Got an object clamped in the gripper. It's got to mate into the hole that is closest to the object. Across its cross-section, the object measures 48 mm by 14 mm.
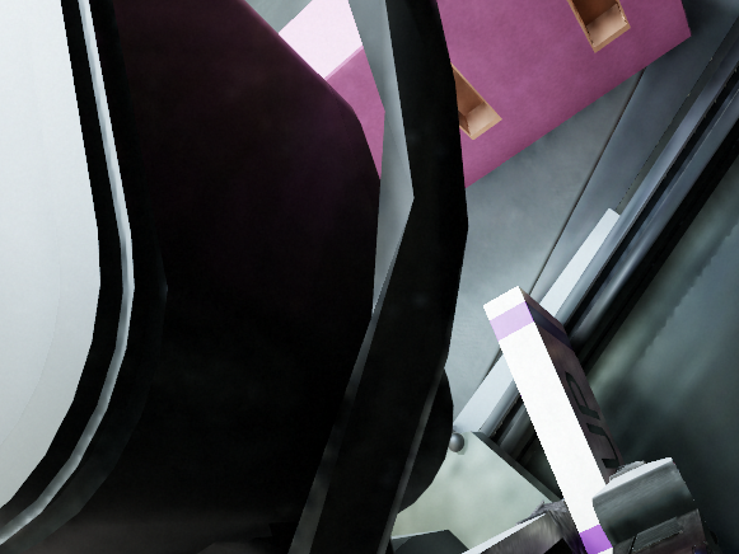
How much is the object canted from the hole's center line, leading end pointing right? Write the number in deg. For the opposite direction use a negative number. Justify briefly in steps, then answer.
Leading end at [526, 315]
50 mm back along its center line: [578, 434]
If it were straight, that would be at [568, 438]
The difference has a component of 11.0 px right
At about 2.78 px/mm, that's 11.0 / 2.78 = 4.0 mm
Its tail end leans asin(4.0 / 50) = 5° that way, so its leading end points left
Answer: -5
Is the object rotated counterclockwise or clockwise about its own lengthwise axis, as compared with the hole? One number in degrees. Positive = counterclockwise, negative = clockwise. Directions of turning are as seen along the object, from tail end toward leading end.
-8
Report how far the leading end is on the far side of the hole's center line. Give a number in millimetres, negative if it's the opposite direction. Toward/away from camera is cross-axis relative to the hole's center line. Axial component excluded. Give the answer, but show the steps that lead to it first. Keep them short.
Leading end at [526, 315], hole at [450, 91]
Gap along the axis ≈ 98.2 mm
Pushed straight in, it lands at [455, 106]
Its miss has a component of 15.5 px to the far side
Scale that way ≈ 2.08 px/mm
Offset = 15.5 / 2.08 = 7.5 mm
Answer: 7.5
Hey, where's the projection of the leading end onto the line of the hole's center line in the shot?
[523, 306]
